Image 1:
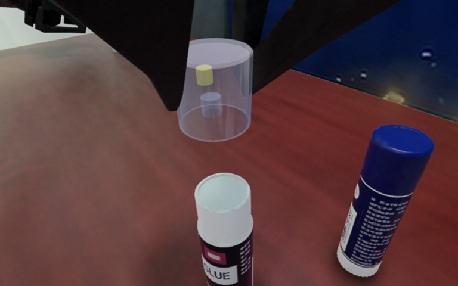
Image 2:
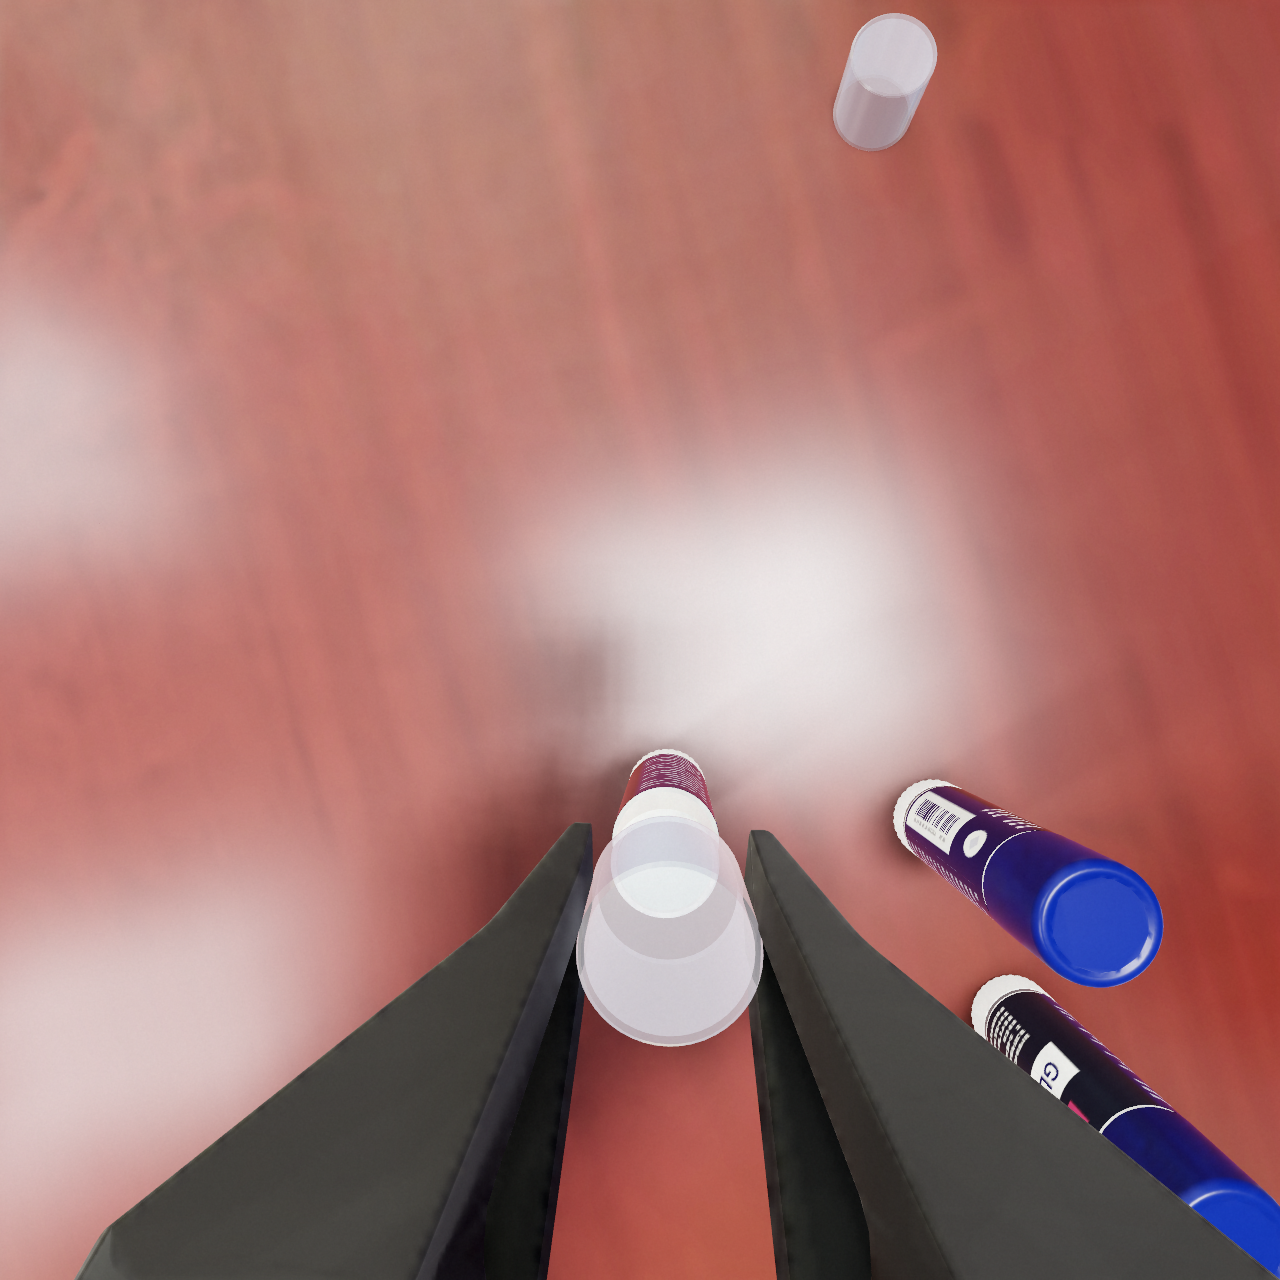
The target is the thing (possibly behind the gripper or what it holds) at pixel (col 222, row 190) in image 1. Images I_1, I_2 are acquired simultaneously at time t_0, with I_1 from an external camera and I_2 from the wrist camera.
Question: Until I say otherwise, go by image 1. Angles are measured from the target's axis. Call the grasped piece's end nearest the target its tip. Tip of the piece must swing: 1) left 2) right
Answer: 2
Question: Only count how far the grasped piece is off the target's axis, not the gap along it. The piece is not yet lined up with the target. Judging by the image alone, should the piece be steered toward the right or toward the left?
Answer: Toward the right
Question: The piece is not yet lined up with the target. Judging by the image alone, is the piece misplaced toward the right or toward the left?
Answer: Toward the left
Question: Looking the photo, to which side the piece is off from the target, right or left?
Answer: Left
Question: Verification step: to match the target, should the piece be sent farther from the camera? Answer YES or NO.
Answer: NO
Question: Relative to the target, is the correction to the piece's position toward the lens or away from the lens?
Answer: Toward the lens
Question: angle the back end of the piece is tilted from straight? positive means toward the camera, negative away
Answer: +2°
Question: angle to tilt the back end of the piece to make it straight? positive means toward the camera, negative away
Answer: -2°
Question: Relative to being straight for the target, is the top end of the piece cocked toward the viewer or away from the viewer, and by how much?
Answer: Toward the viewer, 2°
